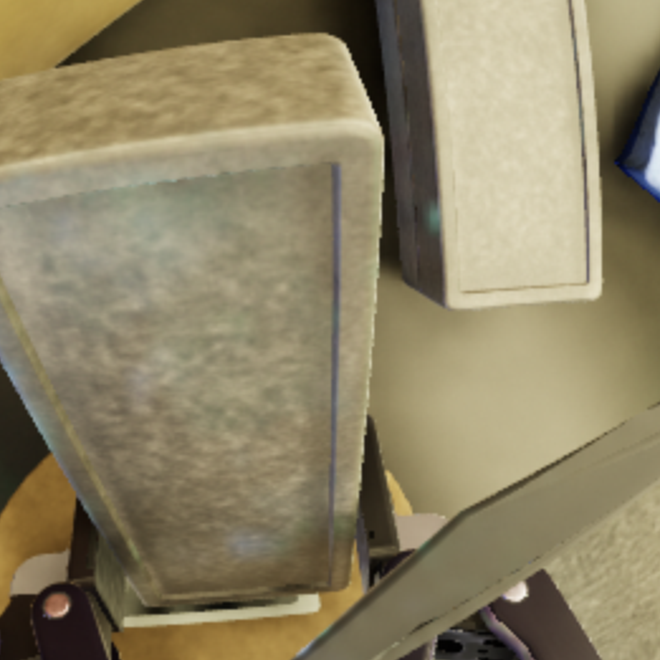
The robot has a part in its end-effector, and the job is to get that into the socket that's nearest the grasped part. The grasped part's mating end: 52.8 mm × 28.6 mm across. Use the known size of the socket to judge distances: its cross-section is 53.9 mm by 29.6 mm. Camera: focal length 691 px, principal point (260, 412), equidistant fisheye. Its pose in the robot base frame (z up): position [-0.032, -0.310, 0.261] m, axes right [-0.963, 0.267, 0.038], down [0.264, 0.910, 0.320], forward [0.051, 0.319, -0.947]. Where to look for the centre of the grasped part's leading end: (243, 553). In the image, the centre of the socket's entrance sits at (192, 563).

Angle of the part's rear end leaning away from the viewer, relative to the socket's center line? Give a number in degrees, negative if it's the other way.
-4

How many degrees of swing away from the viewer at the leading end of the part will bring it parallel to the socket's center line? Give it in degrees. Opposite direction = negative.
-4

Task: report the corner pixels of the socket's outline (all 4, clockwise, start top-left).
(99, 524), (287, 508), (298, 603), (93, 618)

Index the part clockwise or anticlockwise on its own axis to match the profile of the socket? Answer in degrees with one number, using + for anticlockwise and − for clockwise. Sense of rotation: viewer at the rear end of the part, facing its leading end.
1

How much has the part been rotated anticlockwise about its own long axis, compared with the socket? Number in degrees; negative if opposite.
-1

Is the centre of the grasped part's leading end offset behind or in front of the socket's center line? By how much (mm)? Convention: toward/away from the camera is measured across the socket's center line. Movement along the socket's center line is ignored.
in front, 3.4 mm

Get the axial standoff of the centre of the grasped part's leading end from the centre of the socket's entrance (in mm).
5.2 mm

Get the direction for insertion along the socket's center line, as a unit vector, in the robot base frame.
[0.15, 0.85, -0.50]

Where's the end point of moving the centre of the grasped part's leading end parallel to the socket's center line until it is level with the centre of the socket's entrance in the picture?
(244, 562)

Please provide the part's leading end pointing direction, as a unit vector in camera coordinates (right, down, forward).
[0.08, 0.59, 0.81]

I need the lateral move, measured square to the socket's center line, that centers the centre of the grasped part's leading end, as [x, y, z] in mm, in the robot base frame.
[13.7, -3.1, -1.1]

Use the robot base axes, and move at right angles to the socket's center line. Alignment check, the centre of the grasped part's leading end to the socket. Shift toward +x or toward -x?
+x

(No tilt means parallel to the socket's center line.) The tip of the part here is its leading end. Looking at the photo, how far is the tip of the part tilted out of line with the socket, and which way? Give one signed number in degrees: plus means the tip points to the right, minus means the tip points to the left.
2°

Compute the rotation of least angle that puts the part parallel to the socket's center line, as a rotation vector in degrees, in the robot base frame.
[4, -1, -1]
